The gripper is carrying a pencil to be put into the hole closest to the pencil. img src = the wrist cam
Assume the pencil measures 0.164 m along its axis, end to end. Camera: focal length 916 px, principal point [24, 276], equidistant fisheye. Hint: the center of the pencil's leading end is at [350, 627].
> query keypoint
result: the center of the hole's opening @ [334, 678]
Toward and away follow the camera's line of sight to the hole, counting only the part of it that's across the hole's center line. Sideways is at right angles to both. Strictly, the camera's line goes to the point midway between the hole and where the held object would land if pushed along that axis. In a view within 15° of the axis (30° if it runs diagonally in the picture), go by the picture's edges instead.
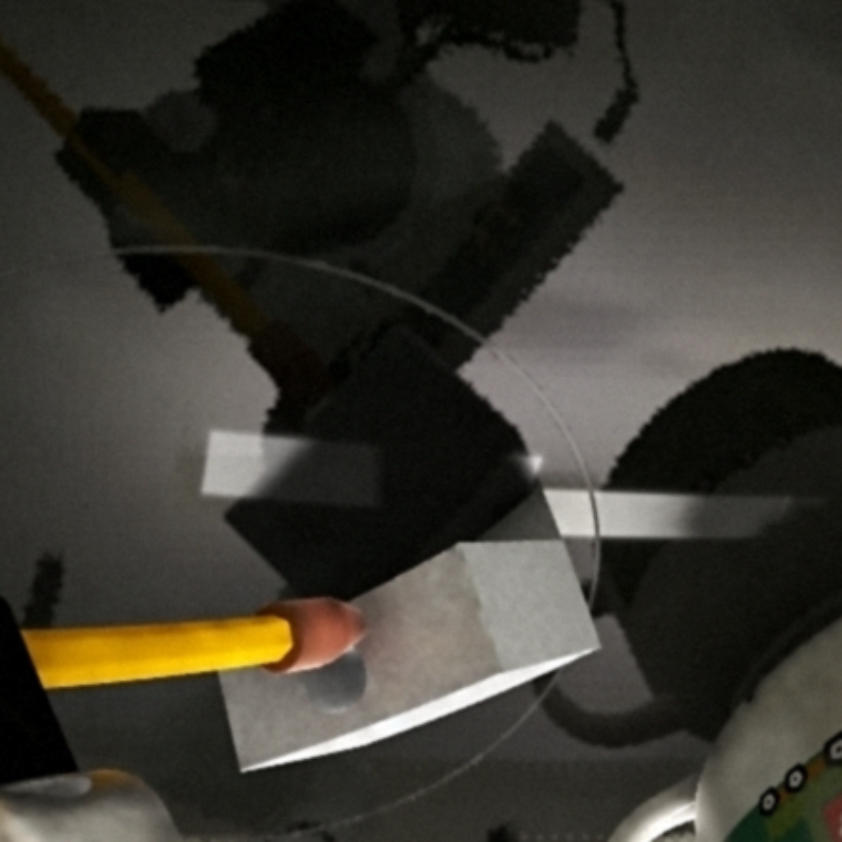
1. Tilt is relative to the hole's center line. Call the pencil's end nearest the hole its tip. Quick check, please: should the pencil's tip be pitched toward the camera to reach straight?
Yes
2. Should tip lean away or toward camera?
toward
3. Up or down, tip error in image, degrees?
Up 2°
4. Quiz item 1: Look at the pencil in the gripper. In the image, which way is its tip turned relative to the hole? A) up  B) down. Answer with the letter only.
A
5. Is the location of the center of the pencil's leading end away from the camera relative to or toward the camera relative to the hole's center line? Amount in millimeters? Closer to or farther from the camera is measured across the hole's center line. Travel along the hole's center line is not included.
toward, 5.7 mm
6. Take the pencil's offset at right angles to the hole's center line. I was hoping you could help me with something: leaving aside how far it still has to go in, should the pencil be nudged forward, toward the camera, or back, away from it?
back
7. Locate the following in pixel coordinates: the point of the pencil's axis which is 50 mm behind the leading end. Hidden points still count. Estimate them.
[151, 650]
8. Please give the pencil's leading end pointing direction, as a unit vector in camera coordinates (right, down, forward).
[0.80, 0.21, 0.57]
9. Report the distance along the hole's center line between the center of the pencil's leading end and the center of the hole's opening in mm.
1.5 mm
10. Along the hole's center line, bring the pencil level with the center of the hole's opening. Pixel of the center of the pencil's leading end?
[355, 627]
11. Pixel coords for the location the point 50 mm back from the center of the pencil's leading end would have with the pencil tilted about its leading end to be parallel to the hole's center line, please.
[129, 641]
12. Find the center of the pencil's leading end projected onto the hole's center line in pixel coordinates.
[329, 679]
